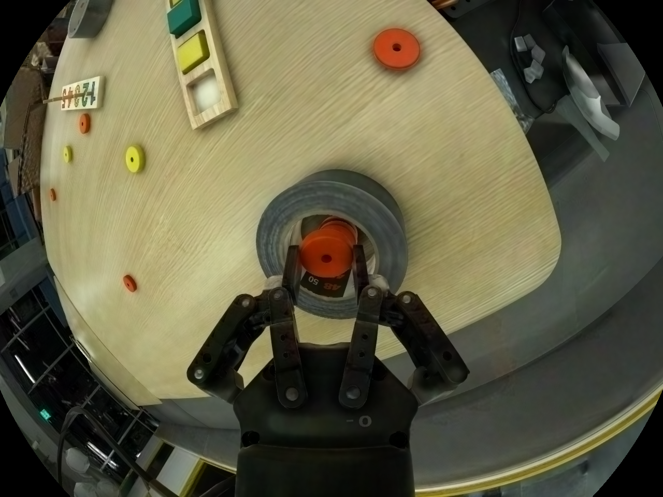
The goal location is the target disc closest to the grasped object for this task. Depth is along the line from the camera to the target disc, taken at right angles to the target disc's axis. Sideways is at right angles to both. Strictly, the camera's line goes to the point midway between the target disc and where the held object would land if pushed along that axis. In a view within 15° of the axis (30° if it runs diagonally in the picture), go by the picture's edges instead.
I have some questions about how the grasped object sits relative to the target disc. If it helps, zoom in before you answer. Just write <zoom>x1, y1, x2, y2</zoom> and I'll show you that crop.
<zoom>260, 140, 410, 290</zoom>
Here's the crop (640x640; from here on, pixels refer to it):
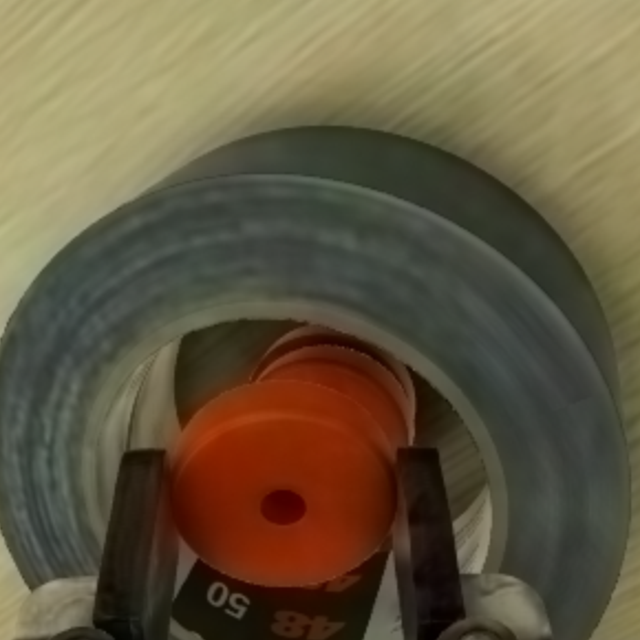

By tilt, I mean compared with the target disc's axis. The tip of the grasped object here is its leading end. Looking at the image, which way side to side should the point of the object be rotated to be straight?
Right

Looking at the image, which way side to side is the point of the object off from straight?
Left

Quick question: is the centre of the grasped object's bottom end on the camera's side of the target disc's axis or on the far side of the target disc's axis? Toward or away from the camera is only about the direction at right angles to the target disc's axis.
camera's side

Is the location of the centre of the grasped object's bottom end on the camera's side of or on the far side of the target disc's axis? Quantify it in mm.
14.1 mm to the camera's side
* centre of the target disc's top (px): (320, 442)
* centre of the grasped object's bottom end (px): (283, 469)
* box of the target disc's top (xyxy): [237, 361, 407, 517]
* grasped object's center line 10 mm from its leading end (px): (283, 506)
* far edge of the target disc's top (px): (286, 508)
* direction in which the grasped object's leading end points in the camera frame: [-0.01, -0.60, 0.80]
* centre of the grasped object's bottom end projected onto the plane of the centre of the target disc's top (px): (331, 378)
